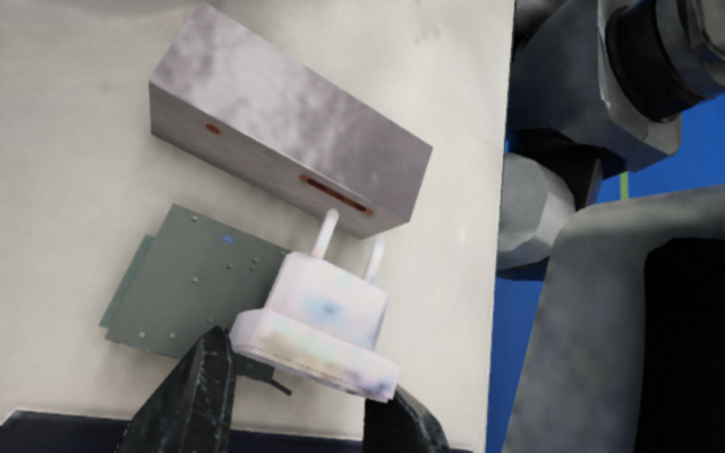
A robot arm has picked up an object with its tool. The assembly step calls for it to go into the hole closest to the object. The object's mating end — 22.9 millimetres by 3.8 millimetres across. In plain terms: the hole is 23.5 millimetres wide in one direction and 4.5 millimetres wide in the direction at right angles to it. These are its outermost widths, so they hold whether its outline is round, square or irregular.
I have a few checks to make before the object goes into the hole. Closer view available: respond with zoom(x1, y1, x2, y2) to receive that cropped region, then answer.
zoom(260, 150, 560, 450)
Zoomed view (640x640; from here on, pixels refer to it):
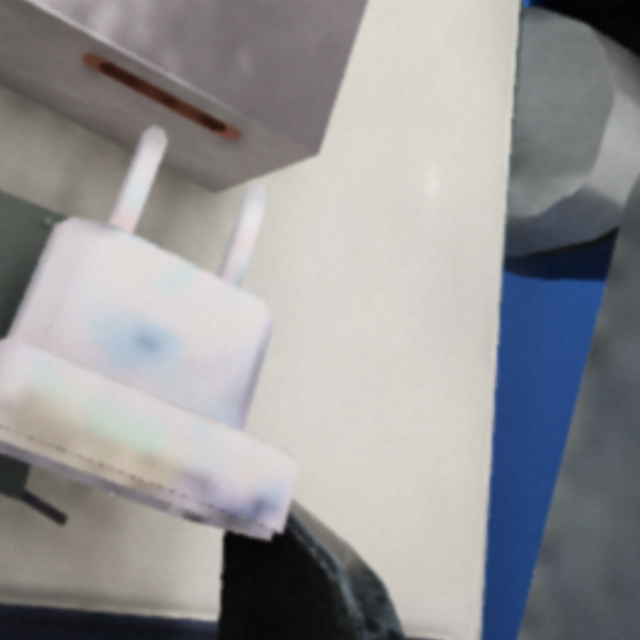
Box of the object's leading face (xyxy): [141, 120, 275, 194]
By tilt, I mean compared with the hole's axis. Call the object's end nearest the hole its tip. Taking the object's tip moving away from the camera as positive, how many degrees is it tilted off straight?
4°
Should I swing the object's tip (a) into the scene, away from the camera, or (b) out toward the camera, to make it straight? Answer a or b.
b
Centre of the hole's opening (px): [163, 98]
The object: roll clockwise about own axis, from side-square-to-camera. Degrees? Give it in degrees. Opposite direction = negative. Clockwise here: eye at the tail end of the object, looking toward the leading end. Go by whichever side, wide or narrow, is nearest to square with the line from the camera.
24
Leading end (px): [209, 158]
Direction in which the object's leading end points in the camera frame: [0.30, -0.86, 0.41]
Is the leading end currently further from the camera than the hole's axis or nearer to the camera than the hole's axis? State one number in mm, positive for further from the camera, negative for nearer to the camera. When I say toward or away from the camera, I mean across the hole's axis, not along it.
-6
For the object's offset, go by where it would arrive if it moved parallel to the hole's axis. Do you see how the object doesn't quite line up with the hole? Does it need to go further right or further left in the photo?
It needs to go further left.
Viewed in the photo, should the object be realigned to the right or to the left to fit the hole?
Left
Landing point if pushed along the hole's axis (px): [229, 106]
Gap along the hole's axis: 9 mm
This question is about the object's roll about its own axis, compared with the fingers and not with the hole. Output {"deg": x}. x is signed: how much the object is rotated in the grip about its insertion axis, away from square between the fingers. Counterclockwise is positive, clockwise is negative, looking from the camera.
{"deg": -3}
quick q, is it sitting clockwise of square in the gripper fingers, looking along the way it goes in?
yes
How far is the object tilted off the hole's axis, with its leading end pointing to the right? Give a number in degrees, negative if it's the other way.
-1
